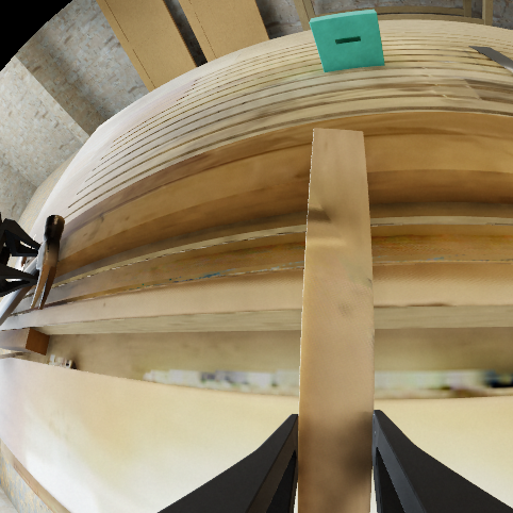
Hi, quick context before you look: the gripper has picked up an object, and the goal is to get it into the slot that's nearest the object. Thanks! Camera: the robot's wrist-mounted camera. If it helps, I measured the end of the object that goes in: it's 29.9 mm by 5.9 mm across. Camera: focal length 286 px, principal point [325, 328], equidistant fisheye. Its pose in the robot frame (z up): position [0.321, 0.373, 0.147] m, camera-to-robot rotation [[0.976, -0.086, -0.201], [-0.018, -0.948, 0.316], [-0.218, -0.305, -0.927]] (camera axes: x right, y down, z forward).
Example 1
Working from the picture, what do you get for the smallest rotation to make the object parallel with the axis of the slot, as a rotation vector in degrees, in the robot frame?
[-5, 0, 1]
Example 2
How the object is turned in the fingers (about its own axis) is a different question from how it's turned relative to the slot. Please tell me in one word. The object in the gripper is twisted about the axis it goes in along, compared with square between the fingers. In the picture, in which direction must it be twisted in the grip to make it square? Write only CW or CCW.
CCW
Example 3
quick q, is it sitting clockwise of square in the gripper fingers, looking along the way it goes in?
yes
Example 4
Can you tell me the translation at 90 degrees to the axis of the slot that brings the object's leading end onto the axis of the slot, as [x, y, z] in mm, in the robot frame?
[11.2, -0.6, -2.5]
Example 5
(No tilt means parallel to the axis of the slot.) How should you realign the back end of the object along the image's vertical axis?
Tilt it up
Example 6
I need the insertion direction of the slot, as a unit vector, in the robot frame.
[0.05, 1.00, 0.00]
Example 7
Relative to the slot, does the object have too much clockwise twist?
Yes.
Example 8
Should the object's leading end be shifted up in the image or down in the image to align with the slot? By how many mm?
0 mm
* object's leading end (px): [338, 132]
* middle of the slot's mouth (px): [347, 40]
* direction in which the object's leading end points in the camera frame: [0.02, -0.98, 0.22]
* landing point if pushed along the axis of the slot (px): [338, 39]
